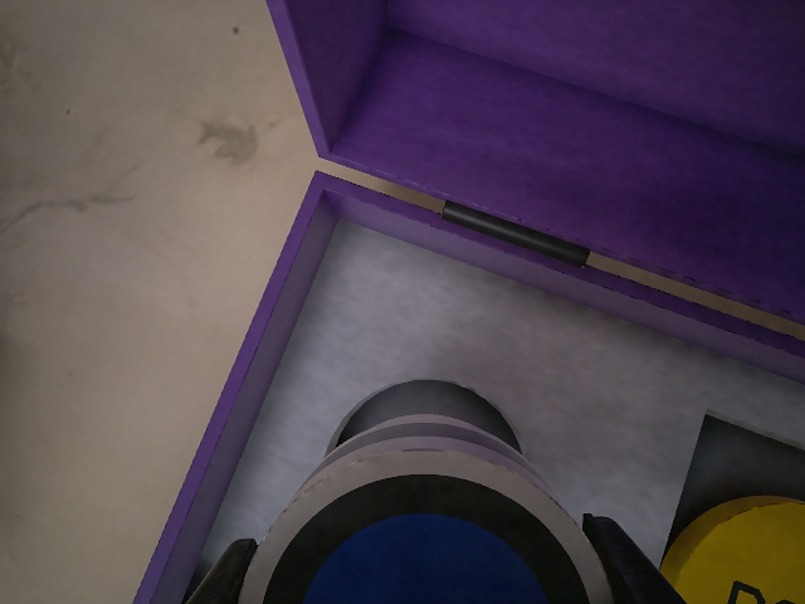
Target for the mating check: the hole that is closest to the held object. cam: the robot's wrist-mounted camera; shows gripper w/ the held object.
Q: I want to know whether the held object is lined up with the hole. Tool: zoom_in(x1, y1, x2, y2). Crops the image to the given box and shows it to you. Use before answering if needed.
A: zoom_in(200, 214, 590, 604)
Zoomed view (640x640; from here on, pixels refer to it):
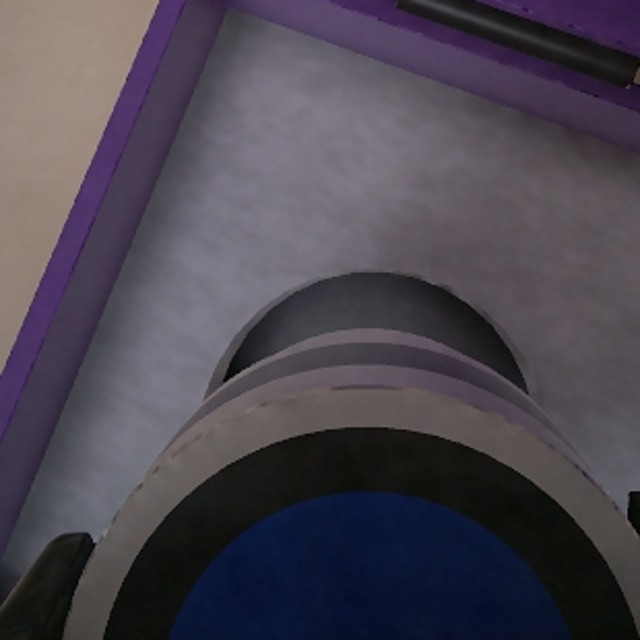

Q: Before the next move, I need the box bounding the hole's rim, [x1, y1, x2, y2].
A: [198, 269, 550, 635]

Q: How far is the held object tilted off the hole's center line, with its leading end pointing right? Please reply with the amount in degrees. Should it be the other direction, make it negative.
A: -0.6

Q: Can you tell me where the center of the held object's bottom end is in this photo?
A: (369, 512)

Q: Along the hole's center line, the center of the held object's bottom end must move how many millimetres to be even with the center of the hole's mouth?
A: Unclear from nearly end-on: about 24 to 41 mm. A look from the side would help.

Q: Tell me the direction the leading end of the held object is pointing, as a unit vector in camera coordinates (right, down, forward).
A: [0.04, 0.03, 1.00]

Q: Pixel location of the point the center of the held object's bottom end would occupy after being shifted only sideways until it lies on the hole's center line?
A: (370, 477)

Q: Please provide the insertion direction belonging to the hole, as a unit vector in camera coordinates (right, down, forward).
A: [0.05, 0.17, 0.98]

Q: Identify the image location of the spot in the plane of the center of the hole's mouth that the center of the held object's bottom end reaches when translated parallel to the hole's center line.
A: (371, 475)

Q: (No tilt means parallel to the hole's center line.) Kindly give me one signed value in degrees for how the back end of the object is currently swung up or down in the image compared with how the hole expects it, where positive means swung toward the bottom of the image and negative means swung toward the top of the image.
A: +7.7°

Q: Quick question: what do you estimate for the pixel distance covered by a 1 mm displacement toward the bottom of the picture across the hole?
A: 6.4

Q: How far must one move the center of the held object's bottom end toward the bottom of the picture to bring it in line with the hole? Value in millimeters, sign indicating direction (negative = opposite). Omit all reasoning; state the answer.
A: -4.5

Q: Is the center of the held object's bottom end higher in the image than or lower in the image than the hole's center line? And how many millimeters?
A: lower, 4.5 mm

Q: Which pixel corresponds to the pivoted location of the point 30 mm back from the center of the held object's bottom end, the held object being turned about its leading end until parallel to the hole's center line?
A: (366, 576)
